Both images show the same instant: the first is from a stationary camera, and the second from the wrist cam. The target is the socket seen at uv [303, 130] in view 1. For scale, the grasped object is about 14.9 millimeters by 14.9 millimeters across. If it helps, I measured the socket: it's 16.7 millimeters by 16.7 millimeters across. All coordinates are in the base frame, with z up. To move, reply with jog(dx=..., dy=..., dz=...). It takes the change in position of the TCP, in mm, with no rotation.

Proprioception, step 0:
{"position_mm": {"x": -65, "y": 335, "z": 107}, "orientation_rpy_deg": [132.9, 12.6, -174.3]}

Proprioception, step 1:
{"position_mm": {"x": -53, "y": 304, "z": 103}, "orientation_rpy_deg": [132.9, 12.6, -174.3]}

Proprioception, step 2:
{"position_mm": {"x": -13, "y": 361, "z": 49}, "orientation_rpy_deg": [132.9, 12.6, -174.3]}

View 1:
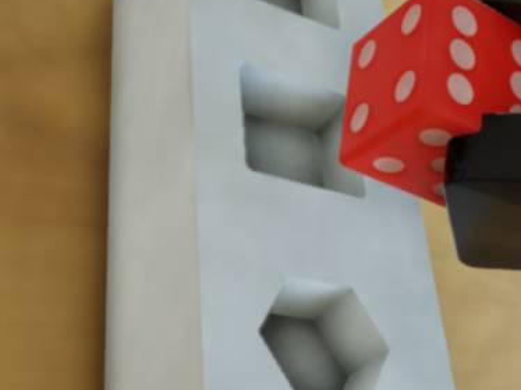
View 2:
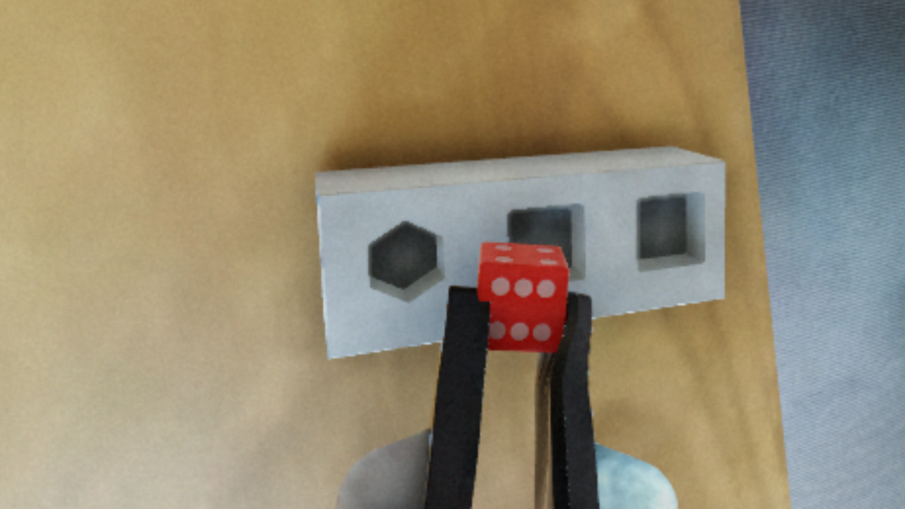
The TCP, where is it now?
{"x": -13, "y": 361, "z": 49}
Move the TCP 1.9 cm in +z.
jog(dx=0, dy=0, dz=19)
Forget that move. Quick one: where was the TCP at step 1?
{"x": -53, "y": 304, "z": 103}
